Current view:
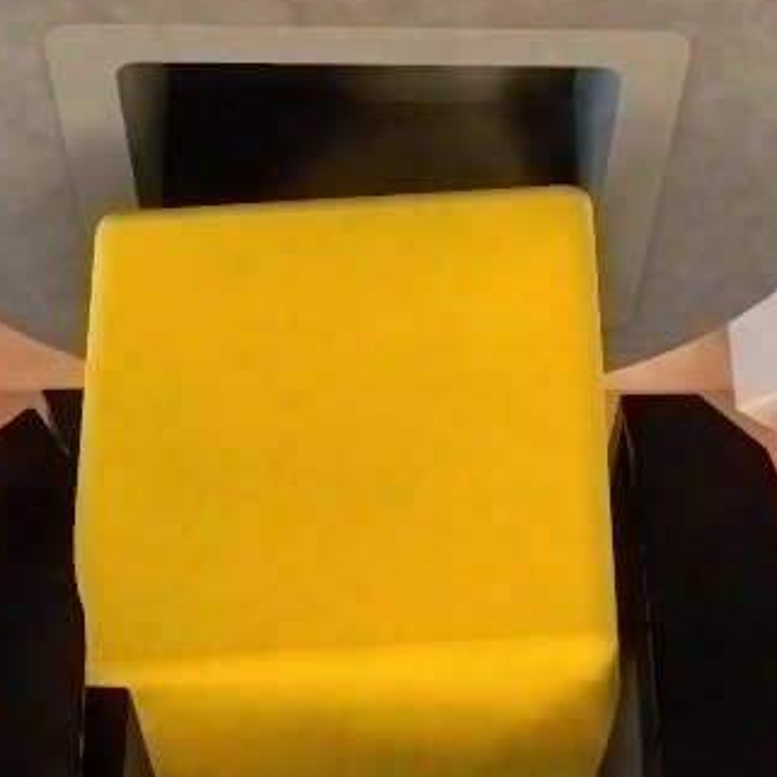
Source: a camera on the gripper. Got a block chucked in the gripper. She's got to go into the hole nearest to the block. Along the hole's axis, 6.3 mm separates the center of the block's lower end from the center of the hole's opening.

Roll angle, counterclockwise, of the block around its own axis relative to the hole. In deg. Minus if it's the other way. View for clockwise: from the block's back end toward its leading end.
7
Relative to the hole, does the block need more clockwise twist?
Yes.
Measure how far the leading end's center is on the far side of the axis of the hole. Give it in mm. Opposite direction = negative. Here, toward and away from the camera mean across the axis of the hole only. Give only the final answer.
3
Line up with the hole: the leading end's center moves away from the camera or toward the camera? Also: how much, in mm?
toward, 3 mm
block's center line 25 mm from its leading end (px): (370, 678)
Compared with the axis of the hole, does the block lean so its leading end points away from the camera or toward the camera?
toward
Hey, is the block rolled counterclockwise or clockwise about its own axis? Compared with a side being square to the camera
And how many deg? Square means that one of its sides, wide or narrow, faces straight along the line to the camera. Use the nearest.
counterclockwise, 7 deg
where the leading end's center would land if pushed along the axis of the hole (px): (371, 218)
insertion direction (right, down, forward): [-0.05, -0.85, 0.52]
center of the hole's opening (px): (371, 195)
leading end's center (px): (371, 301)
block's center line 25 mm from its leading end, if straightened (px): (368, 675)
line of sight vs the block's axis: 63 deg
